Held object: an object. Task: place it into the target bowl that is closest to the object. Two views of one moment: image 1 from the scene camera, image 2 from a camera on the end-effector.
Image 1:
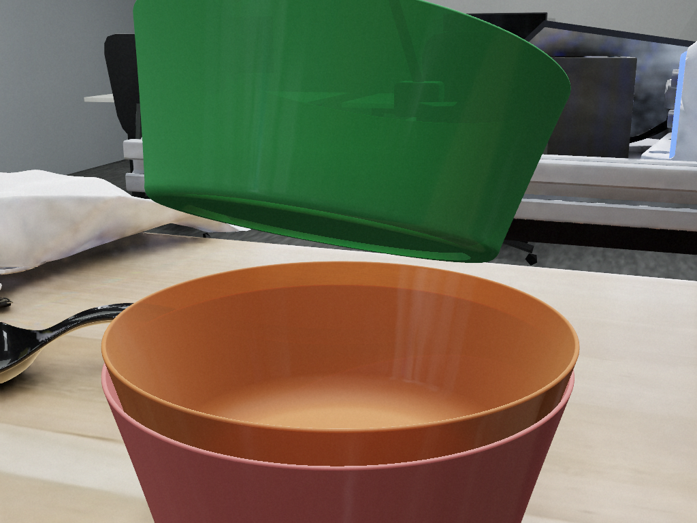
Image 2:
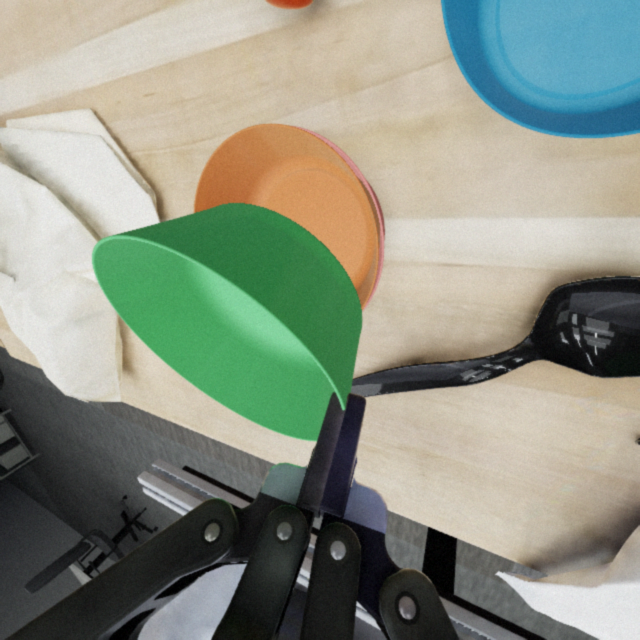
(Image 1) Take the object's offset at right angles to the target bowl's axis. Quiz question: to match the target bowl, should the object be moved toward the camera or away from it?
Toward it
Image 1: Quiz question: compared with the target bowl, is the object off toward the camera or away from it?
Away from it
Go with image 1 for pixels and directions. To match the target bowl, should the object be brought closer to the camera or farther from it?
Closer
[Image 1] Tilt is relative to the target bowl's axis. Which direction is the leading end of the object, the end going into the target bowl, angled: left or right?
left
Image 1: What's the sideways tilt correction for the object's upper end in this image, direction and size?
Left, 11°
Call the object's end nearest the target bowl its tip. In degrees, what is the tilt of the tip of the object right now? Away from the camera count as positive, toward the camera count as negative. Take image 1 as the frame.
-18°
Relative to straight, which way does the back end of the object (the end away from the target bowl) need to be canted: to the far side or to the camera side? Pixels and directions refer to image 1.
Camera side
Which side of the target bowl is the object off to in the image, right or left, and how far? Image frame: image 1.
Left, 5.5 mm
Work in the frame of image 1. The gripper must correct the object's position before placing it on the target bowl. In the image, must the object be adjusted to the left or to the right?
To the right
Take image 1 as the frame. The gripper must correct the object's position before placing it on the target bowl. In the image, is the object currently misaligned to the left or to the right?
To the left
